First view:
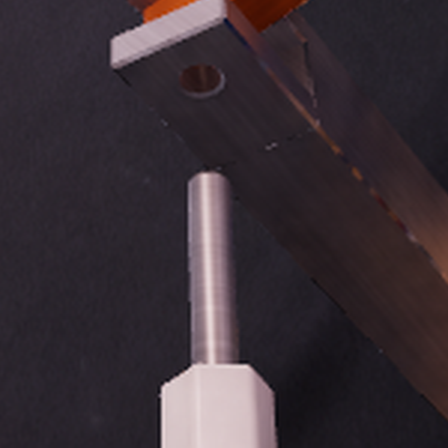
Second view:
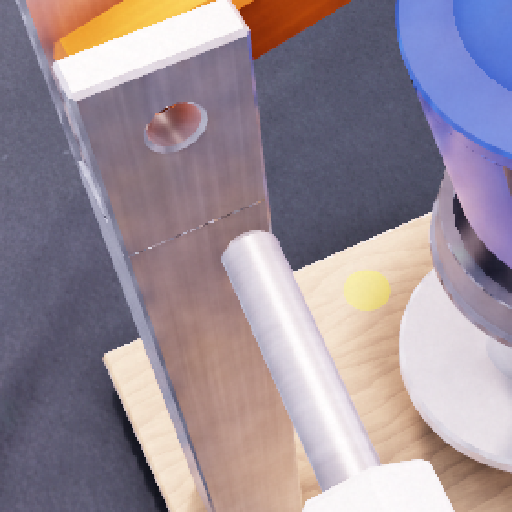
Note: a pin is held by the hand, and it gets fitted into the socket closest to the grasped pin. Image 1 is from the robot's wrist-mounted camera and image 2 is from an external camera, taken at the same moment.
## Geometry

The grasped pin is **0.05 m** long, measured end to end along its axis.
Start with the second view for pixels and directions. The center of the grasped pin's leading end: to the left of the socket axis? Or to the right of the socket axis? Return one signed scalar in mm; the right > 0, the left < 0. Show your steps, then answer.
Leading end at (246,243), socket at (175,127)
Gap along the axis ≈ 17.6 mm
Pushed straight in, it lands at (181,123)
Its miss has a component of 6.8 px to the right
Scale that way ≈ 9.11 px/mm
Offset = 6.8 / 9.11 = 0.7 mm
Answer: 0.7
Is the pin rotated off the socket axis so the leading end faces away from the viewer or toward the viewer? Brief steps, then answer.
If it were straight, the pin would be seen about 58° from end-on
It's seen about 62° from end-on
Its back end leans 62 - 58 = 4° away from the viewer, so its leading end points toward the viewer
Answer: toward
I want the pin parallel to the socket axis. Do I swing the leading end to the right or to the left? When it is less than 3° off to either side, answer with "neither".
left
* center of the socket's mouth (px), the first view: (200,80)
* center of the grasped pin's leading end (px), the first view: (208,179)
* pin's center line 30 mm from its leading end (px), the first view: (217,401)
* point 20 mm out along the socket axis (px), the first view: (205,197)
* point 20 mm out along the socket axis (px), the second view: (249,265)
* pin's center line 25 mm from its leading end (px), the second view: (344,461)
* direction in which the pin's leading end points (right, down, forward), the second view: [-0.38, -0.83, 0.40]
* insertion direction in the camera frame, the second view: [-0.43, -0.78, 0.46]
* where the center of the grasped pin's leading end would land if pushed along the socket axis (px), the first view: (203,78)
